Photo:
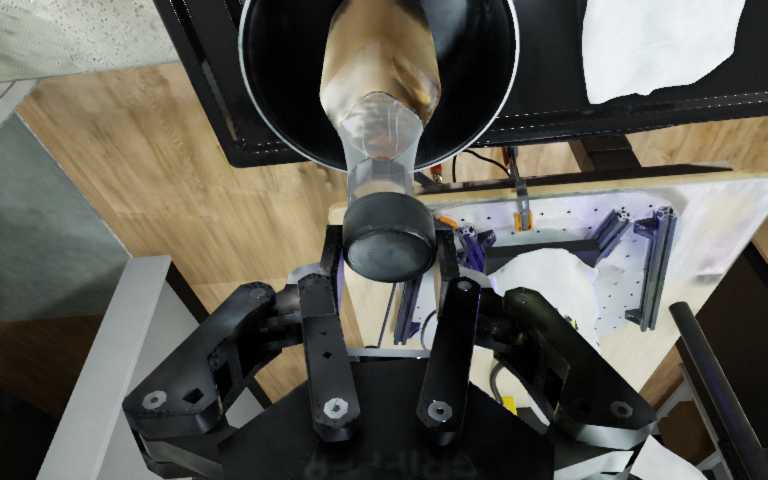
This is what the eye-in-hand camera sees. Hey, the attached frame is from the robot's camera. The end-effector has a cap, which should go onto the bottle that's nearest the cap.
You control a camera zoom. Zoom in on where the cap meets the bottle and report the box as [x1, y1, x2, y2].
[220, 50, 490, 320]
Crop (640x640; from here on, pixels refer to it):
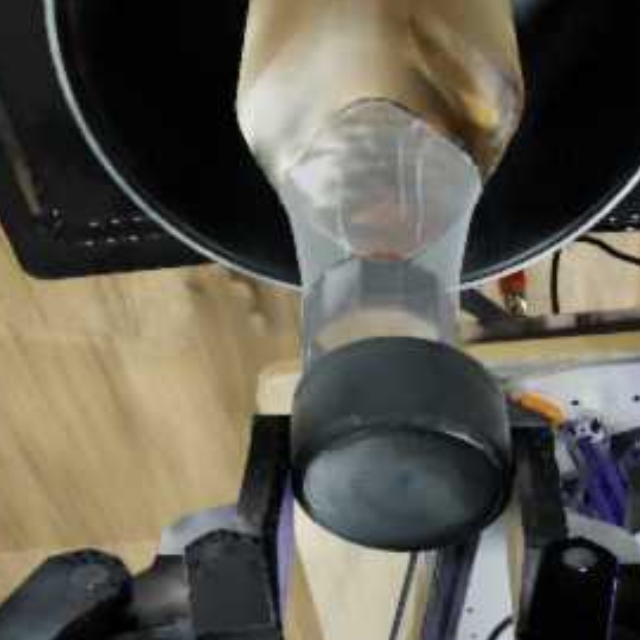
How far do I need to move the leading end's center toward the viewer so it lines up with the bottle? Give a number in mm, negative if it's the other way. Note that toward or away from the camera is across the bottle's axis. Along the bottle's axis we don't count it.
-20
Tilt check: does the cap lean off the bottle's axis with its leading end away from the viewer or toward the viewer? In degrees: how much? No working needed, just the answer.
toward, 1°
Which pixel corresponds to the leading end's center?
(399, 409)
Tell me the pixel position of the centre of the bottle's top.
(379, 364)
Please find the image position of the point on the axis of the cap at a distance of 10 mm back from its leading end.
(400, 451)
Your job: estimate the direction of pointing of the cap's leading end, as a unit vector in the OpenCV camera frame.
[-0.01, -0.76, 0.64]
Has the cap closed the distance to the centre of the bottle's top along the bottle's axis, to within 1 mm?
no
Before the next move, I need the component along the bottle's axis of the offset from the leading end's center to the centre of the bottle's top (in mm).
32 mm
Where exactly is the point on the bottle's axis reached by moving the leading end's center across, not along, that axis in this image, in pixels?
(380, 479)
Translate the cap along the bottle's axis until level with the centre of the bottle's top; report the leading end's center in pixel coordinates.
(396, 293)
